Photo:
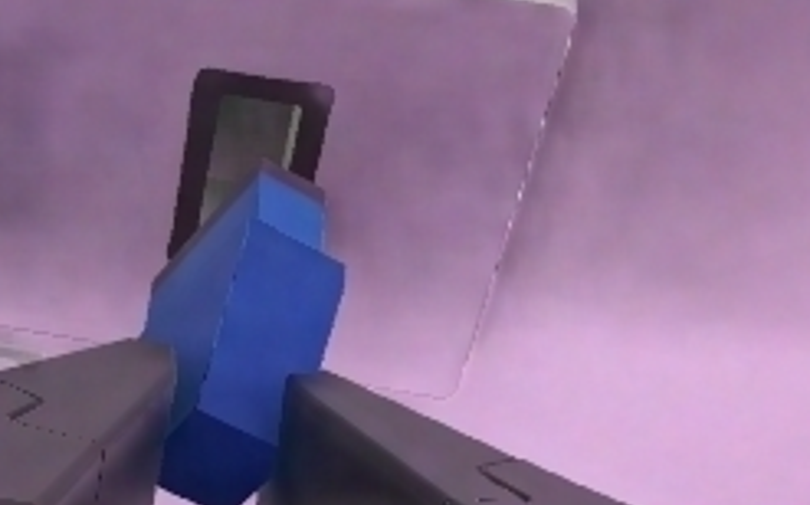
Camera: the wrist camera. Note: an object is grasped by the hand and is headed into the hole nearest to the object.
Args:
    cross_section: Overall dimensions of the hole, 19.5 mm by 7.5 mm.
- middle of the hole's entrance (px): (246, 180)
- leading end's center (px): (236, 237)
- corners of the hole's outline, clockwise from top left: (221, 92), (304, 106), (270, 263), (192, 250)
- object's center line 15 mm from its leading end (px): (223, 361)
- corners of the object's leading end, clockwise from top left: (262, 155), (326, 190), (213, 312), (151, 281)
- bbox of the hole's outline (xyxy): [192, 92, 304, 263]
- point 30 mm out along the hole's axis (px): (217, 422)
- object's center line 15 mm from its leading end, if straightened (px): (221, 359)
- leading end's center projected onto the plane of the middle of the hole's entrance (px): (245, 166)
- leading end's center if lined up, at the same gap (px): (237, 252)
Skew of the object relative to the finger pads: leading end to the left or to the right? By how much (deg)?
1° right
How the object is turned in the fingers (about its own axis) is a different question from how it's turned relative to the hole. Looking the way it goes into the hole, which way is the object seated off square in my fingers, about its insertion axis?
Clockwise
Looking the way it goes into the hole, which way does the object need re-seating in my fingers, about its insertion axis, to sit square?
Counterclockwise
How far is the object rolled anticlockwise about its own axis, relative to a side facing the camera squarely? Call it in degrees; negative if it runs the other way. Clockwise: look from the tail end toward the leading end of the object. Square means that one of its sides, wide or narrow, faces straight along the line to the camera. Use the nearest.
-28
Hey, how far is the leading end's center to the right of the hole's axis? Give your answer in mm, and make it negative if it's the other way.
-0.3
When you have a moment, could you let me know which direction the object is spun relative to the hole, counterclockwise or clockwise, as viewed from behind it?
Clockwise
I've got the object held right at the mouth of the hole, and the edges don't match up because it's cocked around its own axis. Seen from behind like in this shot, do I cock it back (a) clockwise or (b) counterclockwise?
b
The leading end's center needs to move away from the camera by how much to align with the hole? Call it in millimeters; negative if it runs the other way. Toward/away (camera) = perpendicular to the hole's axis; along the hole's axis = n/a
1.8
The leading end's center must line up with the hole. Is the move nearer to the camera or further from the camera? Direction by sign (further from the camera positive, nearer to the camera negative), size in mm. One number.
1.8
